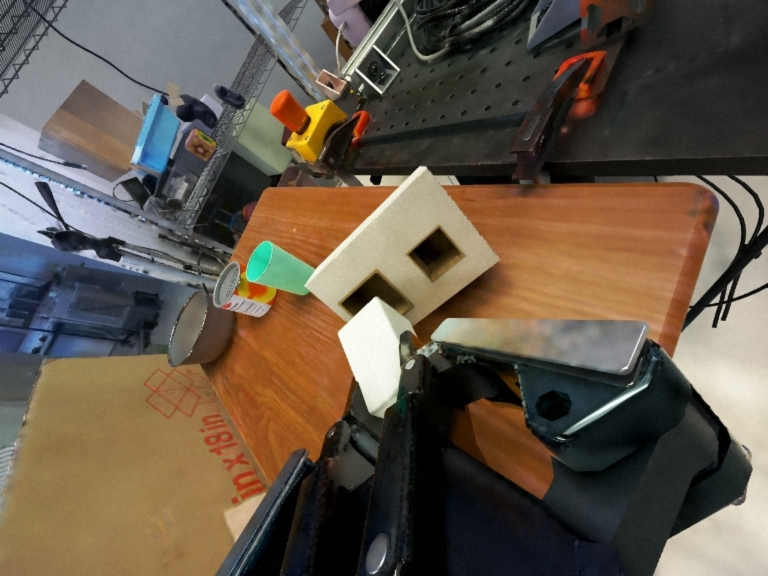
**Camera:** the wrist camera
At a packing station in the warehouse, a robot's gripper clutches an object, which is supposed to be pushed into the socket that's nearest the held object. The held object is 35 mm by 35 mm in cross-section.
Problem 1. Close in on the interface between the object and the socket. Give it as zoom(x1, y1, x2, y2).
zoom(300, 220, 490, 410)
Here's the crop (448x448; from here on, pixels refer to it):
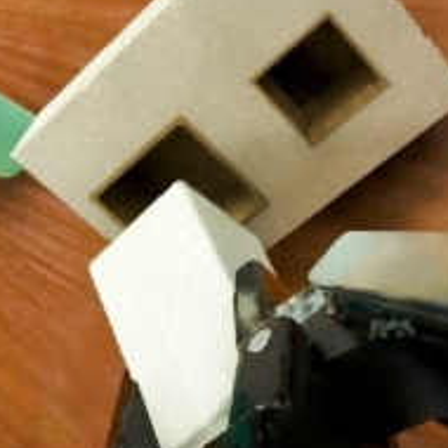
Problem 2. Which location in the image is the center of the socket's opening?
(179, 200)
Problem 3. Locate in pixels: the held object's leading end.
(175, 249)
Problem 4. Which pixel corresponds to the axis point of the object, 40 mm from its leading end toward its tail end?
(226, 364)
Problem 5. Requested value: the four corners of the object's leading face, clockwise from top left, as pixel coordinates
(85, 265), (179, 175), (257, 234), (171, 311)
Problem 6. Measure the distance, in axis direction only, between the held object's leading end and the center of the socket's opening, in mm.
19.8 mm
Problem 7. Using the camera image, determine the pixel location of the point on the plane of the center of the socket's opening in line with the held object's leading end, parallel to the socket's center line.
(178, 213)
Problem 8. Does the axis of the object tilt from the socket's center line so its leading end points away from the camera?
no
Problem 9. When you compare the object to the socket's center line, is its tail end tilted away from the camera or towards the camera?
away
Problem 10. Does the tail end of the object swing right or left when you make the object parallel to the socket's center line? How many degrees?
left, 20 degrees
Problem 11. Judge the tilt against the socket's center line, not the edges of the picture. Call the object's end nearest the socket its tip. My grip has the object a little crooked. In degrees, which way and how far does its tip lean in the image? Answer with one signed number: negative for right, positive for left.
20°
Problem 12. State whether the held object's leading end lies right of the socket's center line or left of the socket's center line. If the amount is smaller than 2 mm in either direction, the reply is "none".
none
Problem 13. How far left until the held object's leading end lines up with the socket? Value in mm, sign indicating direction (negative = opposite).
0.0
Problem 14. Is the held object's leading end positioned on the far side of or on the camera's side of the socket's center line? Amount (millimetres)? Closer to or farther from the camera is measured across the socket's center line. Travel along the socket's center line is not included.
far side, 4.5 mm
